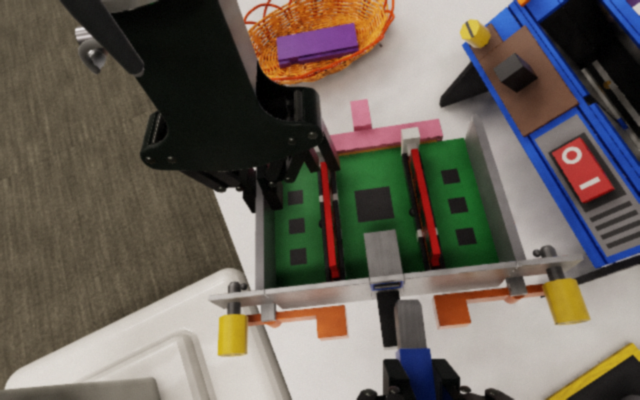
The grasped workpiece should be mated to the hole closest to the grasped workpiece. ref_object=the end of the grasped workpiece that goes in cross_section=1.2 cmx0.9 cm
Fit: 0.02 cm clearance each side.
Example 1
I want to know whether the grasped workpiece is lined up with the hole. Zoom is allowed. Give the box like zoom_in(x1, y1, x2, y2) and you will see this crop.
zoom_in(310, 250, 460, 400)
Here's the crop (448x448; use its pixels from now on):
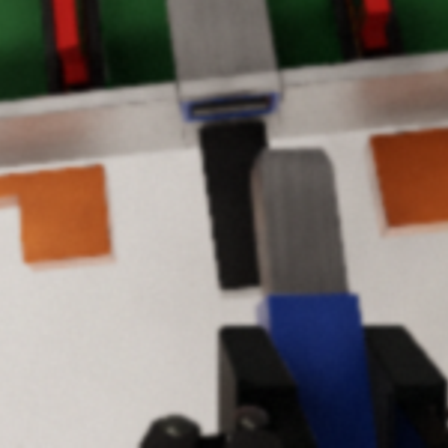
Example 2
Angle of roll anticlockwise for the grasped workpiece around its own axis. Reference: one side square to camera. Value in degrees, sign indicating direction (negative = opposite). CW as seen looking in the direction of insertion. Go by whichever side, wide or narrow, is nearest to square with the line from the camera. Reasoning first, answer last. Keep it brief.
Across its leading end, its midline runs from [255, 153] to [322, 152]
Square to the camera, that would run from [255, 154] to [322, 150]
So it's rolled about 12° clockwise
Answer: -12
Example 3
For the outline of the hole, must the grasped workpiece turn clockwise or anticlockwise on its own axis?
Anticlockwise
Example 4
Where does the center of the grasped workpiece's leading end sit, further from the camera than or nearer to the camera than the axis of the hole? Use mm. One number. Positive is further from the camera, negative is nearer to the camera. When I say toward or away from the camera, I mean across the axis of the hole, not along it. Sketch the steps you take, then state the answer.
Leading end at [289, 152], hole at [231, 108]
Gap along the axis ≈ 9.1 mm
Pushed straight in, it lands at [280, 99]
Its miss has a component of 3.2 px nearer to the camera
Scale that way ≈ 1.47 px/mm
Offset = 3.2 / 1.47 = 2.2 mm
Answer: -2.2
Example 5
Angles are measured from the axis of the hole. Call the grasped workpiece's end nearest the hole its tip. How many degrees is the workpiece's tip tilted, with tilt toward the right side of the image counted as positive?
3°
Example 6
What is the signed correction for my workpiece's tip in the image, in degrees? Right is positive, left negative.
-3°
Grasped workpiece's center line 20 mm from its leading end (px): [302, 279]
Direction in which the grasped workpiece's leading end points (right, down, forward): [-0.01, -0.88, 0.48]
